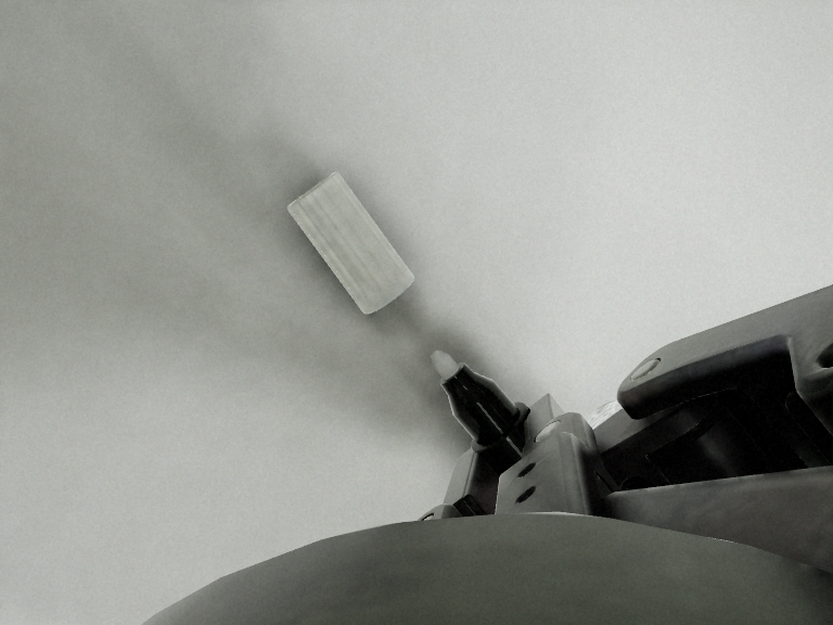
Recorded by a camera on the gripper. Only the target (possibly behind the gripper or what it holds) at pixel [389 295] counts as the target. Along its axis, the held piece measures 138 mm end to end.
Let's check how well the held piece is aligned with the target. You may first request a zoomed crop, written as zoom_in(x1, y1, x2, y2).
zoom_in(290, 220, 540, 470)
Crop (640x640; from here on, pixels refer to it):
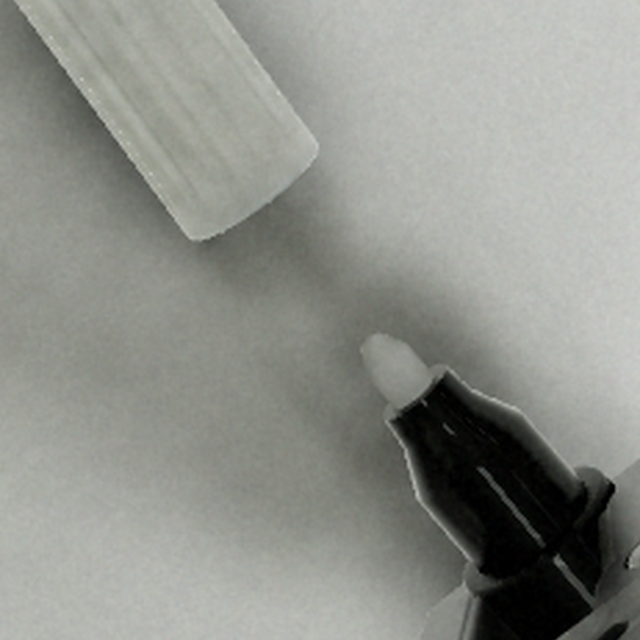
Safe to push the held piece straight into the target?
Not yet. Swing the held piece's back end 5 deg to the left and 3 deg further from the camera, pivoting on its leading end. Shift the held piece 10 mm further from the camera. Then push it straight in.
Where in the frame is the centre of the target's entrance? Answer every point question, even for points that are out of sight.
[255, 193]
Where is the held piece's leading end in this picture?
[366, 336]
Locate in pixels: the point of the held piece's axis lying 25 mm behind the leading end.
[560, 561]
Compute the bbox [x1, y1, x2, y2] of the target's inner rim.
[199, 150, 311, 236]
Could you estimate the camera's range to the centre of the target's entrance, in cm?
17.0 cm
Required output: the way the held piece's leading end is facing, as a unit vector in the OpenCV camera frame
[-0.64, -0.74, -0.18]
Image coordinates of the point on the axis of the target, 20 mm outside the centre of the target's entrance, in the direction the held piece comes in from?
[390, 378]
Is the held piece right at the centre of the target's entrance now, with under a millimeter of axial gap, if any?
no
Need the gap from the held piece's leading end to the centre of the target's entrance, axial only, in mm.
13 mm
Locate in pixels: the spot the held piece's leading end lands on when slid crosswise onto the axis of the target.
[342, 313]
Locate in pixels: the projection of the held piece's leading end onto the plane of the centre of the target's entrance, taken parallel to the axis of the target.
[274, 209]
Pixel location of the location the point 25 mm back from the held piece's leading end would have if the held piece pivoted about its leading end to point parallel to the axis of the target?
[537, 571]
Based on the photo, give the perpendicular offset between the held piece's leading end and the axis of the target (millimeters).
10 mm
